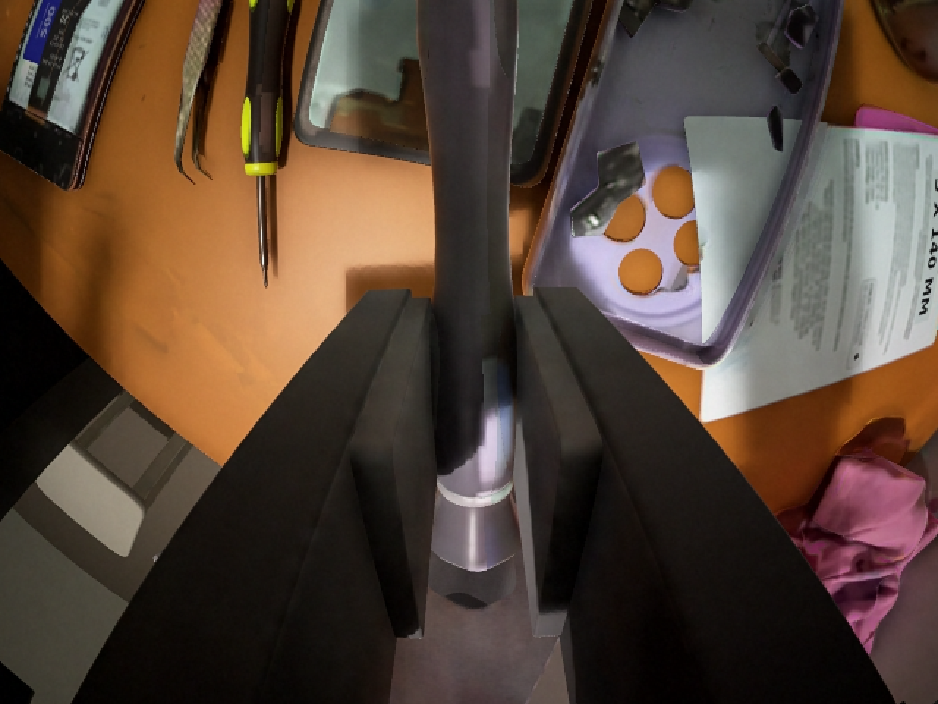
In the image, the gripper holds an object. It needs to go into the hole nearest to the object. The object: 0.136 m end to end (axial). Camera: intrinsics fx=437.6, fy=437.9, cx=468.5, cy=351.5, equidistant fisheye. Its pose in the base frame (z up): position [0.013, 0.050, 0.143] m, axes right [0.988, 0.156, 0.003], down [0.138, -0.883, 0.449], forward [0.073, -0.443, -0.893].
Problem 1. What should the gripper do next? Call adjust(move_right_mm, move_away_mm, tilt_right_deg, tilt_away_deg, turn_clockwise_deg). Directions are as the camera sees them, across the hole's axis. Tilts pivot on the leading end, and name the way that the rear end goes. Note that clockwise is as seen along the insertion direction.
adjust(0.4, 0.5, 8, -1, 0)
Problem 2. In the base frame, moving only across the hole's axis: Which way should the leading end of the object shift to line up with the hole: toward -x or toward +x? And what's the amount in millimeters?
0.4 mm +x
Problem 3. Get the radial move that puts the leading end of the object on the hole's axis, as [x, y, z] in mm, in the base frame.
[0.4, 0.0, -0.5]
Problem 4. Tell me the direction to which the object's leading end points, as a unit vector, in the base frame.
[0.17, -0.98, 0.04]
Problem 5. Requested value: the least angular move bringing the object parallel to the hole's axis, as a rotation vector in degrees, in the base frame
[2, 0, -7]
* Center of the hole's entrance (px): (471, 569)
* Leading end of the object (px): (475, 538)
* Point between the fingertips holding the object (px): (473, 378)
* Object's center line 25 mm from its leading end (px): (474, 432)
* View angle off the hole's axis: 35 degrees
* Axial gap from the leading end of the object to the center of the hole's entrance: 11.0 mm
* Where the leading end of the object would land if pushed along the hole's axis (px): (469, 570)
